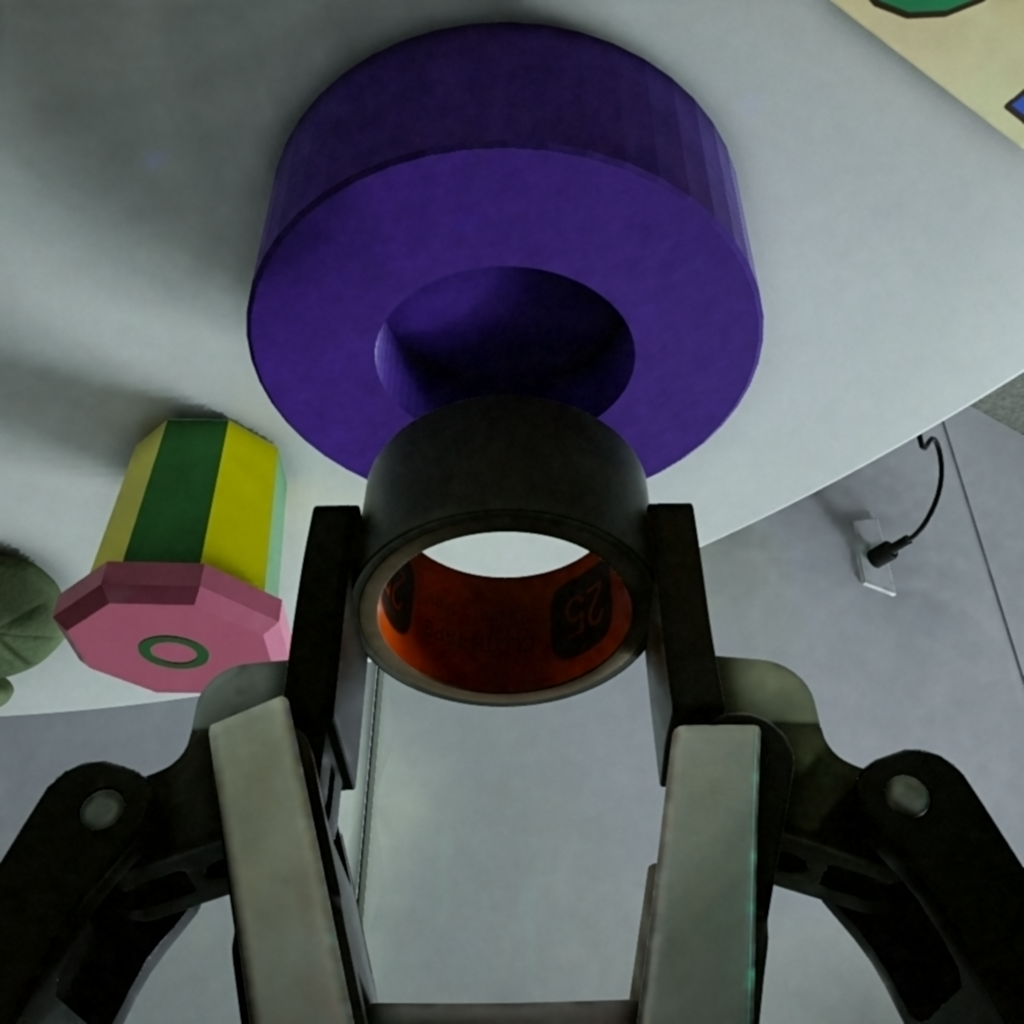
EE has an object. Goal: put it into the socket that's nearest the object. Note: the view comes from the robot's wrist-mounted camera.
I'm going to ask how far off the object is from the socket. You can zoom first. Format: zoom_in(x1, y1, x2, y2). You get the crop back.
zoom_in(220, 150, 840, 770)
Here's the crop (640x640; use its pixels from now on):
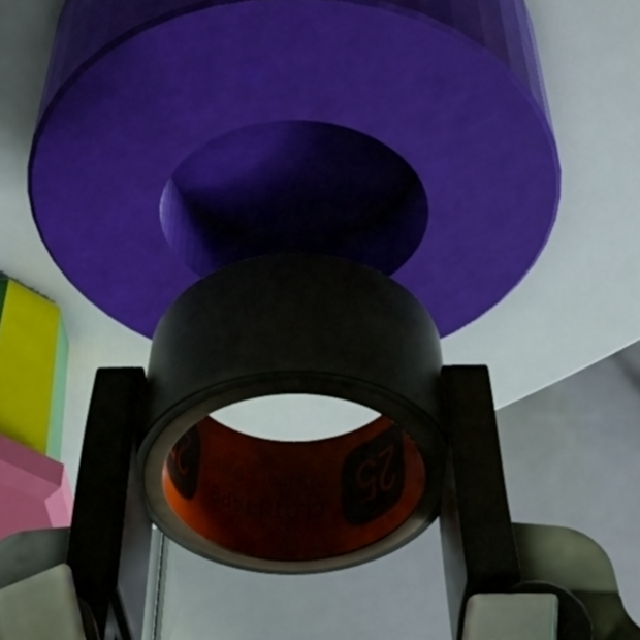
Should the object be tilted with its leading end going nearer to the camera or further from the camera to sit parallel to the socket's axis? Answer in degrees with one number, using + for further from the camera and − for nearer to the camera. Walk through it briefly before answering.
Leading end at [295, 363]
20 mm back along its center line: [296, 457]
If it were straight, that would be at [295, 471]
The difference has a component of 12.0 px nearer to the camera
At about 3.41 px/mm, that's 12.0 / 3.41 = 3.5 mm
Its rear end leans asin(3.5 / 20) = 10° that way, so its leading end points further from the camera
So: -10
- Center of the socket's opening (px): [294, 220]
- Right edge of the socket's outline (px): [428, 221]
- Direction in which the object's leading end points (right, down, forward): [0.00, -0.70, 0.71]
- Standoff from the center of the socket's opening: 31.6 mm
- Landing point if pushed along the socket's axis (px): [296, 220]
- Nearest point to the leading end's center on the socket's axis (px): [293, 363]
